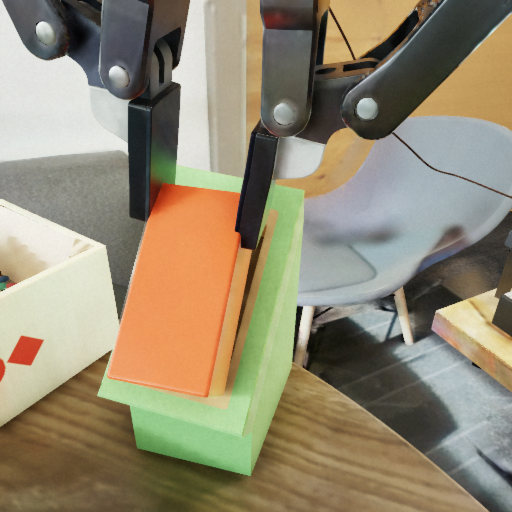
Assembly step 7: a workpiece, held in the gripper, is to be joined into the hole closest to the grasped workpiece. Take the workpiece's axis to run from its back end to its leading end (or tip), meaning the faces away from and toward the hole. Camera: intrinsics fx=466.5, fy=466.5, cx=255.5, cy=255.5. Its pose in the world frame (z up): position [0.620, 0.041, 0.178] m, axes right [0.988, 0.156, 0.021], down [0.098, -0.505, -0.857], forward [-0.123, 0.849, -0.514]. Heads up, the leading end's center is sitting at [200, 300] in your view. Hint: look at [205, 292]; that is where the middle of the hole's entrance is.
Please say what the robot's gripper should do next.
Turn the workpiece 4° clockwise, as seen from its back end. Move the workpiece 1.0 mm right and 3.4 mm up in the image. Then push it straight in.
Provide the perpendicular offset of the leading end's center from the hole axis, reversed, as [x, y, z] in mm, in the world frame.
[0.5, 2.6, 2.4]
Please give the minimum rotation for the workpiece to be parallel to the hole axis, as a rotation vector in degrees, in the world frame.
[0, 1, 1]
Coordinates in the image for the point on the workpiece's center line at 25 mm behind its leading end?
[181, 283]
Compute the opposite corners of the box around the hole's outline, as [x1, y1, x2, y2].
[138, 206, 267, 390]
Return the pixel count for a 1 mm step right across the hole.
2.8
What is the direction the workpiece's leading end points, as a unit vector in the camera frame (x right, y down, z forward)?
[0.11, 0.29, 0.95]
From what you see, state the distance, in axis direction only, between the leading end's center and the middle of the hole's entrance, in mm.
2.9 mm
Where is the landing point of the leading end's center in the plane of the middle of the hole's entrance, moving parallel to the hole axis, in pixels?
[202, 302]
